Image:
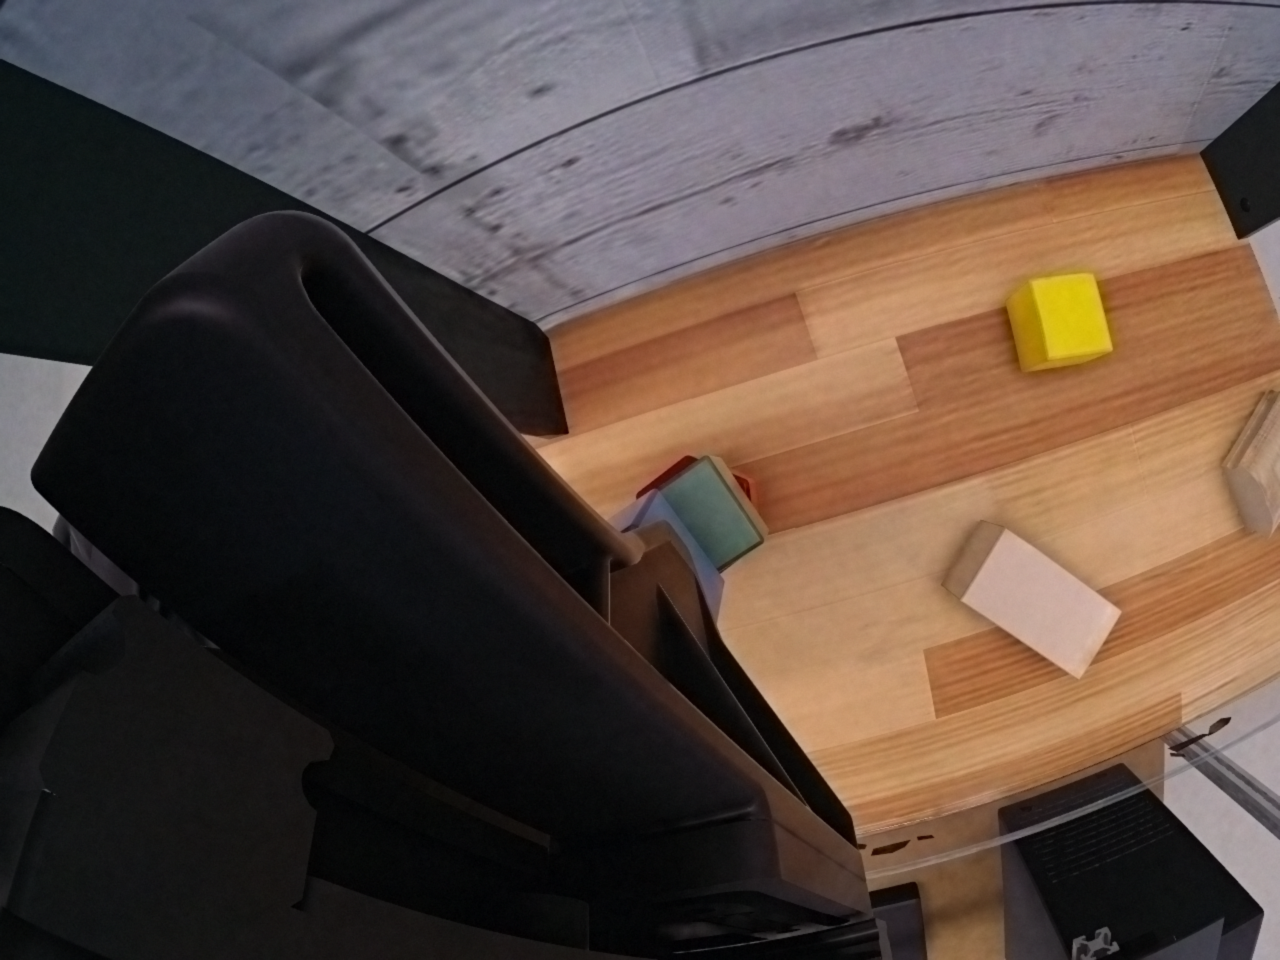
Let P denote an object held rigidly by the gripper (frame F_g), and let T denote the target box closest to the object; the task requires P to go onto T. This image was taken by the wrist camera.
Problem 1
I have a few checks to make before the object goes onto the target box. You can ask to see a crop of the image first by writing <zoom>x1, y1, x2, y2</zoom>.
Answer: <zoom>470, 410, 800, 740</zoom>
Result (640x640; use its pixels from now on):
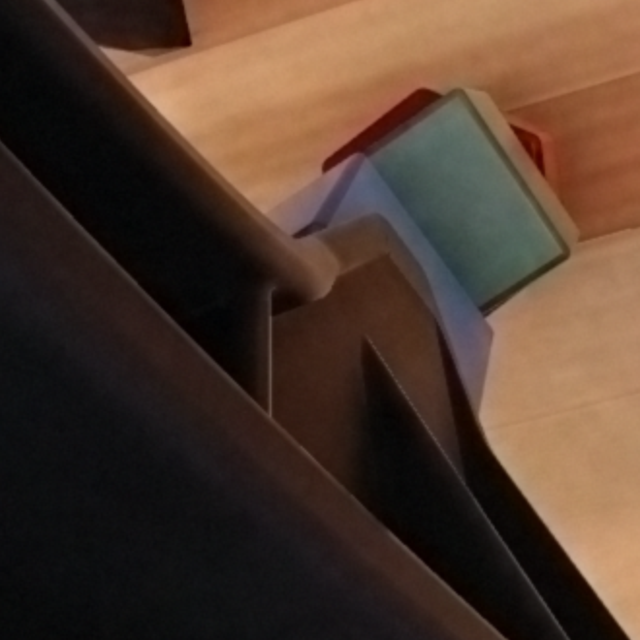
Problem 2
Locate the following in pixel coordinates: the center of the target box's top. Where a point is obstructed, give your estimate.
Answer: (430, 227)
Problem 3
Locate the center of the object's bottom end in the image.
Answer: (344, 296)
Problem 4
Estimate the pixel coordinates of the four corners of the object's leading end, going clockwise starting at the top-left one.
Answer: (193, 259), (362, 146), (498, 332), (327, 430)
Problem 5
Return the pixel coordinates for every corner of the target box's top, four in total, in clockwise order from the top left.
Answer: (291, 198), (459, 82), (574, 256), (401, 367)
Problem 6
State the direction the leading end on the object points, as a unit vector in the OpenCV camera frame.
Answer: [0.19, -0.27, 0.94]
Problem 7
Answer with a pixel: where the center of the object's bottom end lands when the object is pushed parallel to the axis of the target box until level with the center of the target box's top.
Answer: (365, 283)
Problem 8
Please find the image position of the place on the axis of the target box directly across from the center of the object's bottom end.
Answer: (414, 236)
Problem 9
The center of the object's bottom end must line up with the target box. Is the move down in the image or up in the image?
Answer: Up
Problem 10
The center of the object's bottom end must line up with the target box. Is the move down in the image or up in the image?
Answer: Up
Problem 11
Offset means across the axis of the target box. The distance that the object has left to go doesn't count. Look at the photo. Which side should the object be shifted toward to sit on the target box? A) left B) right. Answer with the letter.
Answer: B
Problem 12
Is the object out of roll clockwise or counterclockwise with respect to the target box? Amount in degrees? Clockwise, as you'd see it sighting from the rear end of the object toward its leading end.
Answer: Clockwise, 1 deg
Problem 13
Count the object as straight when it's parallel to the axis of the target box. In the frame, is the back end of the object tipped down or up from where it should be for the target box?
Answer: down
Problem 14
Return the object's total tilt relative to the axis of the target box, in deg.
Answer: 15 deg
